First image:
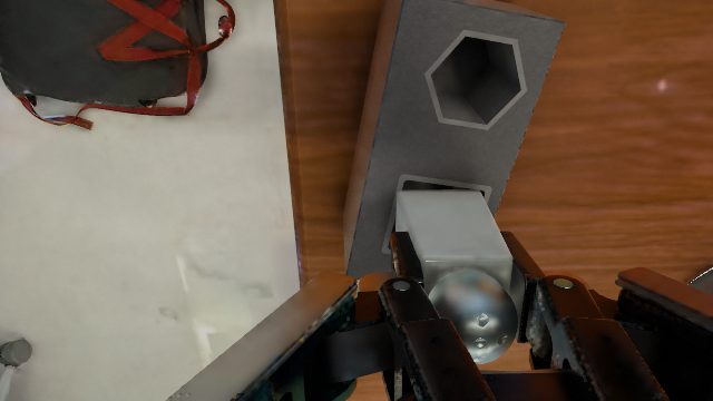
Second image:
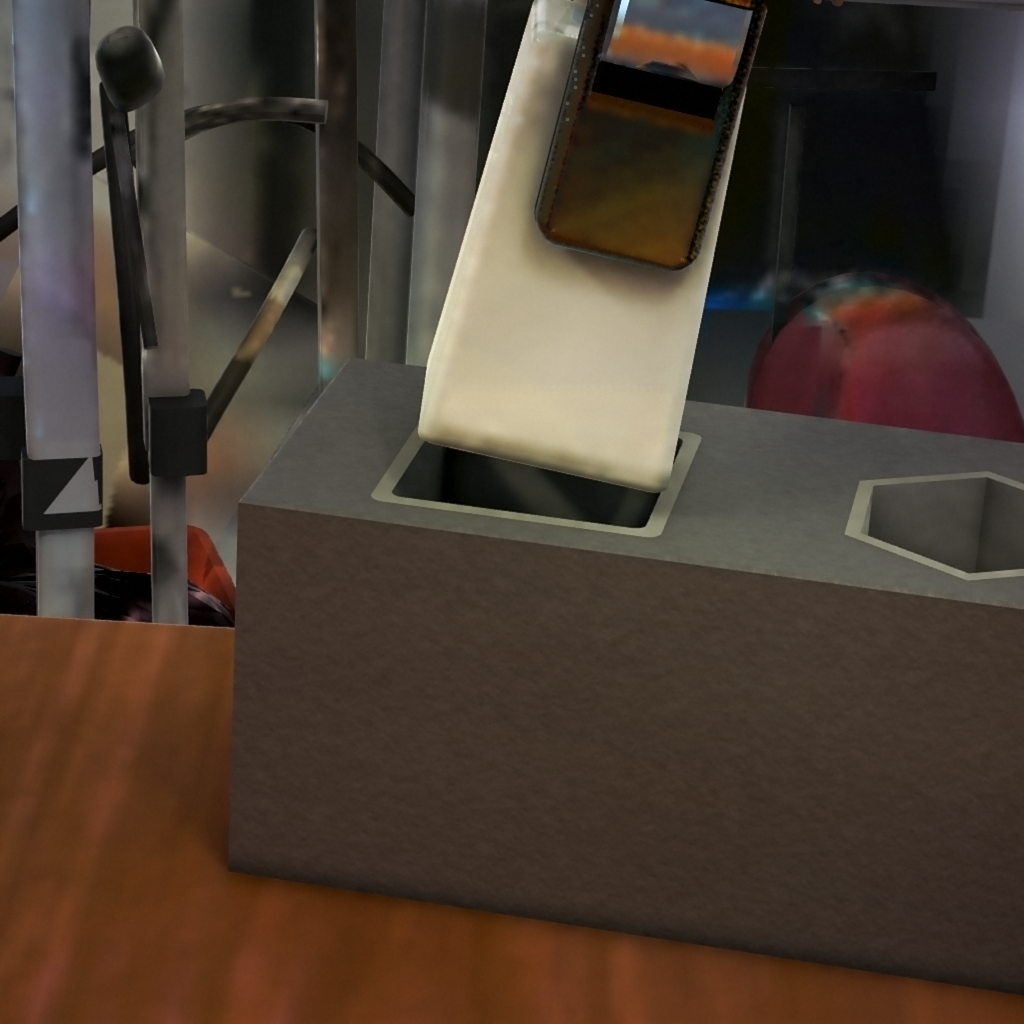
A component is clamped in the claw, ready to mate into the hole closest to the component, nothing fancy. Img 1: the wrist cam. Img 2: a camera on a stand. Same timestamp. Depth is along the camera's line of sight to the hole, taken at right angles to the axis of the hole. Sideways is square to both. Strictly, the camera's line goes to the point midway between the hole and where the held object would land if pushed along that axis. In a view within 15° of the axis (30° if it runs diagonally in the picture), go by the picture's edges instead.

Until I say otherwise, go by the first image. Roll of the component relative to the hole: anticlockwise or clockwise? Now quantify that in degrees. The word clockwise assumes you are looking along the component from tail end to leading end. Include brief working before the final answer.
Across its leading end, its midline runs from (395, 228) to (477, 227)
Matched to the hole, that would run from (396, 221) to (476, 234)
So it's rolled about 10° anticlockwise
Answer: anticlockwise, 10°

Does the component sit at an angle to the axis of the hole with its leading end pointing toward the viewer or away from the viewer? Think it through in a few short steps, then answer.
If it were straight, the component would be seen about 34° from end-on
It's seen about 24° from end-on
Its tail end leans 34 - 24 = 10° toward the viewer, so its leading end points away from the viewer
Answer: away

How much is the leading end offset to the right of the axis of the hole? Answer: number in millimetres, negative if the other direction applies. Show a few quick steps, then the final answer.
Leading end at (436, 227), hole at (435, 221)
Gap along the axis ≈ 5.2 mm
Pushed straight in, it lands at (434, 221)
Its miss has a component of 1.1 px to the left
Scale that way ≈ 2.32 px/mm
Offset = 1.1 / 2.32 = 0.5 mm
Answer: -0.5

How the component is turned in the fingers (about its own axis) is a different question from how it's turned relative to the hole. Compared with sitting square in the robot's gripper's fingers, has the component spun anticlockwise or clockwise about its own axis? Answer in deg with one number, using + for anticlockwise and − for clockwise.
-1
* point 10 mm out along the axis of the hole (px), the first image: (439, 233)
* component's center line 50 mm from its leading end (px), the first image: (459, 287)
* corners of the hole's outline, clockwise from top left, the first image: (404, 179), (486, 191), (462, 258), (387, 249)
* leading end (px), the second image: (542, 430)
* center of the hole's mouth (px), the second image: (541, 465)
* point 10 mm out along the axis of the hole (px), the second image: (545, 399)
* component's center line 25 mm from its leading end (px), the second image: (583, 262)
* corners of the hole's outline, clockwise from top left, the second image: (446, 407), (684, 438), (644, 529), (389, 495)
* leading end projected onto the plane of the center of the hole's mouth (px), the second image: (540, 464)
